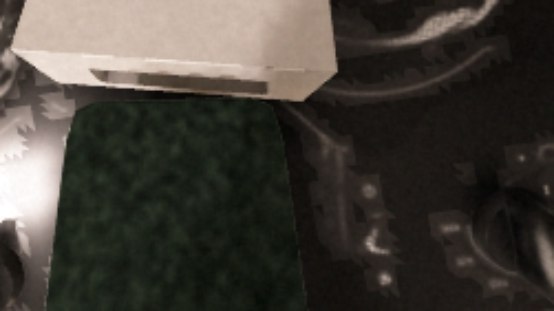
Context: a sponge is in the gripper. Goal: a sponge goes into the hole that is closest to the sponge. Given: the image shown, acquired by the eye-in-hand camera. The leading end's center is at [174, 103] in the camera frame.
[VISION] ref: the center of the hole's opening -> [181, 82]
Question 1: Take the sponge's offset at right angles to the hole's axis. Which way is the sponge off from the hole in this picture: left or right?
left

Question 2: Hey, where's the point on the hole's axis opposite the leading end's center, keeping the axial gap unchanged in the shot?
[179, 108]

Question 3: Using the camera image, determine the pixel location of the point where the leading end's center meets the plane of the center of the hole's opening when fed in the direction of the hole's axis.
[176, 75]

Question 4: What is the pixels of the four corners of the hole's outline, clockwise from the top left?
[86, 68], [277, 82], [268, 95], [100, 82]

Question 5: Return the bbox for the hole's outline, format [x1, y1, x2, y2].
[86, 68, 277, 95]

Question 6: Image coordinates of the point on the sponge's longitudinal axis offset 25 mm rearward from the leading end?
[174, 175]

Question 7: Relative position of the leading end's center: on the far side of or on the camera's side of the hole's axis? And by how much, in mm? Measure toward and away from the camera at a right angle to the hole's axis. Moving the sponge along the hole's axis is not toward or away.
Can't tell exactly from this view: probably between 22 mm to the camera's side and 6 mm to the camera's side. I'd look again from closer, or from another side.

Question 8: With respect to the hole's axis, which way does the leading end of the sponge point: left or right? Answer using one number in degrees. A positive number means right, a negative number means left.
-6

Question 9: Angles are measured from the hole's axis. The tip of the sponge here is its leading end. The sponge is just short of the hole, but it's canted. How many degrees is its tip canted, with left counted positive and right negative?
+6°

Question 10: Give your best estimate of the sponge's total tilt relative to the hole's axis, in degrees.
6
